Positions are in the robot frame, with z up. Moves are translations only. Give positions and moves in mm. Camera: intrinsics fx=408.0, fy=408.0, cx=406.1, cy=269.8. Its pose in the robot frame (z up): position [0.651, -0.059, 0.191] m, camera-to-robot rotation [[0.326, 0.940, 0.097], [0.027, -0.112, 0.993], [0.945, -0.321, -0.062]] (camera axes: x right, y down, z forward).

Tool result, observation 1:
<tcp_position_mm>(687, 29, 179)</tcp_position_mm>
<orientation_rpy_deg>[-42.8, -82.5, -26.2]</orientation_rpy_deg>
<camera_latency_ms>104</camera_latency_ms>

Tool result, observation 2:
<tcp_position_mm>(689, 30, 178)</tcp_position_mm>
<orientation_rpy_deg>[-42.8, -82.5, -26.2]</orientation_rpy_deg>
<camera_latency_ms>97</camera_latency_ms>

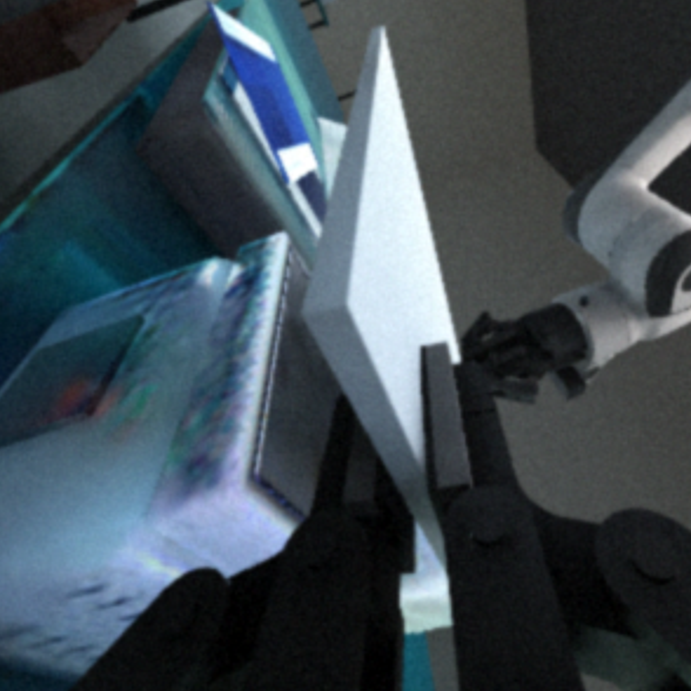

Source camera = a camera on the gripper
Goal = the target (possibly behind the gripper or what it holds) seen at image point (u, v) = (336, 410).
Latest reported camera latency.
97 ms
